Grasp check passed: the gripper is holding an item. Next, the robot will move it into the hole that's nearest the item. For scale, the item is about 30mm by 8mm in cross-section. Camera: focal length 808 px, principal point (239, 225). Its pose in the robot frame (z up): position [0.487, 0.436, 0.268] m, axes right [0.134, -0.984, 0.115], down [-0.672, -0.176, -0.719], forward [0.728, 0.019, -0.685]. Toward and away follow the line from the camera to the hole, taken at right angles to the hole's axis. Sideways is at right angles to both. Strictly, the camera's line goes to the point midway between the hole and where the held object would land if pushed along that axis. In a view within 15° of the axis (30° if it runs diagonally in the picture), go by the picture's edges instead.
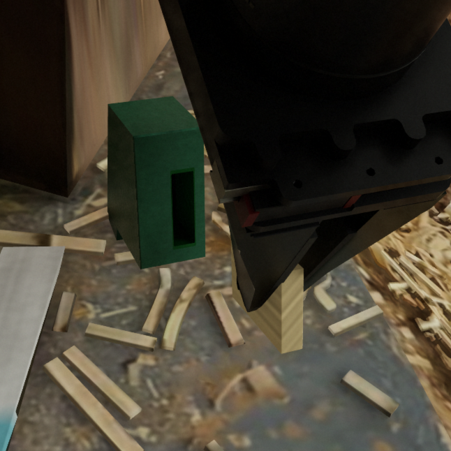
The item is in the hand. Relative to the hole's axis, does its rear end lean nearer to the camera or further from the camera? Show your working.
Leading end at (241, 259)
30 mm back along its center line: (274, 293)
If it were straight, that would be at (274, 300)
The difference has a component of 5.0 px nearer to the camera
At about 2.25 px/mm, that's 5.0 / 2.25 = 2.2 mm
Its rear end leans asin(2.2 / 30) = 4° that way, so its leading end points further from the camera
Answer: nearer
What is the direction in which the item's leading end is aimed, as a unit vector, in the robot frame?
[0.81, 0.45, -0.37]
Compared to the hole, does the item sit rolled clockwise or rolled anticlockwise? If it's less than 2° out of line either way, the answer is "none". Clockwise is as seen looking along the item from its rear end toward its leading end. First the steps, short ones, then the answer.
Across its leading end, its midline runs from (231, 260) to (251, 257)
Matched to the hole, that would run from (231, 260) to (251, 257)
So it's rolled about 0°
Answer: none
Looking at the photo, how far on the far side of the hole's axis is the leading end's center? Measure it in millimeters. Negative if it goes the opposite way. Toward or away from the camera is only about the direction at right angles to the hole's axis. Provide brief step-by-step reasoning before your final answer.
Leading end at (241, 259), hole at (183, 209)
Gap along the axis ≈ 22.9 mm
Pushed straight in, it lands at (219, 231)
Its miss has a component of 39.6 px further from the camera
Scale that way ≈ 2.16 px/mm
Offset = 39.6 / 2.16 = 18.3 mm
Answer: 18.3
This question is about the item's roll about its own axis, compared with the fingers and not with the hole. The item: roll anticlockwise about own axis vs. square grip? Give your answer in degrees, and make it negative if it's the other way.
0
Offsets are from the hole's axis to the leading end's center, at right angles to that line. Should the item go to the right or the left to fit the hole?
It should go to the left.
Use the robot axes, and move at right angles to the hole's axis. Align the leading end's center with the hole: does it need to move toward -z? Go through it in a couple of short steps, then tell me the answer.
Move to the right ≈ -5.5 mm, along [0.54, -0.66, 0.51]
Move further from the camera ≈ -18.3 mm, along [0.04, -0.59, -0.81]
z: -5.5 × 0.51 + -18.3 × -0.81 = 12.0 mm
Answer: no
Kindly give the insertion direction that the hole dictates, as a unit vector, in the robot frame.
[0.84, 0.46, -0.29]
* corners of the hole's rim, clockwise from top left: (171, 174), (193, 170), (195, 242), (173, 246)
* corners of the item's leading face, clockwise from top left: (230, 223), (250, 219), (251, 292), (232, 296)
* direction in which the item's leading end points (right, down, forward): [-0.38, -0.36, 0.86]
